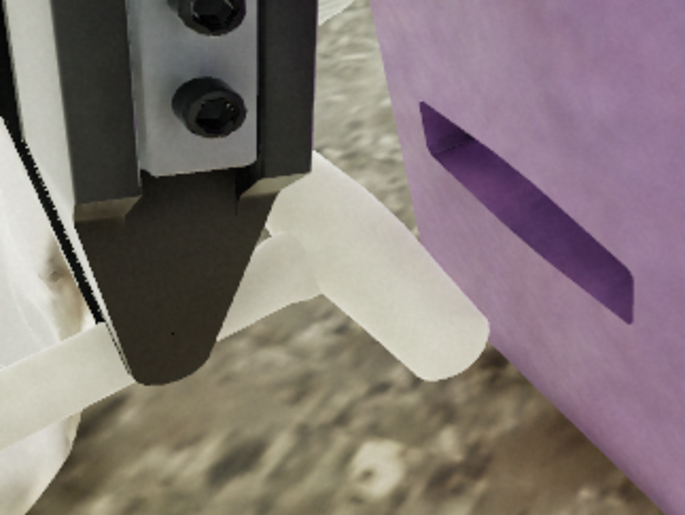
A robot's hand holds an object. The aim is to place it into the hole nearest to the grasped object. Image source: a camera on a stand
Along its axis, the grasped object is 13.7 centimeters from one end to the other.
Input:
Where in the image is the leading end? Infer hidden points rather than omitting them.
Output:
(391, 217)

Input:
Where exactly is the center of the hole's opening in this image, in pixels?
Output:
(518, 205)

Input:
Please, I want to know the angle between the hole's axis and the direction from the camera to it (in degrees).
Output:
67 degrees

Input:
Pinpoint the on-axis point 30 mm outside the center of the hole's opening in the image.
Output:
(321, 293)

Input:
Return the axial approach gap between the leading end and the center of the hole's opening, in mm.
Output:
17 mm

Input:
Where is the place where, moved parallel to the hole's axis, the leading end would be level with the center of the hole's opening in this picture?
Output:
(494, 175)

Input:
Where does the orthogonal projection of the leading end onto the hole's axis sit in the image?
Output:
(416, 250)

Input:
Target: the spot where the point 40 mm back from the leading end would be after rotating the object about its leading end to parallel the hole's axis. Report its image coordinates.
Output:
(53, 355)

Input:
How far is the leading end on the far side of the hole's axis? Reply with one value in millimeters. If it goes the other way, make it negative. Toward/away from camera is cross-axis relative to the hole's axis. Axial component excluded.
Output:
3

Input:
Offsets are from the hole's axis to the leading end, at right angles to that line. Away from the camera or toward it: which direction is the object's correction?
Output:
Toward the camera.

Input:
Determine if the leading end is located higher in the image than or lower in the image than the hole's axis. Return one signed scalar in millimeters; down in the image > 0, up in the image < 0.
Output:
-6

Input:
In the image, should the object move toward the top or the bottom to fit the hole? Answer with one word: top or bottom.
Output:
bottom

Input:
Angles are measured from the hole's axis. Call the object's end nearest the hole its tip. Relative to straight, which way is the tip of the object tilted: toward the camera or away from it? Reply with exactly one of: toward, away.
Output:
toward

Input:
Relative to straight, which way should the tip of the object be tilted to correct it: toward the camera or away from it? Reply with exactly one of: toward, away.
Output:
away
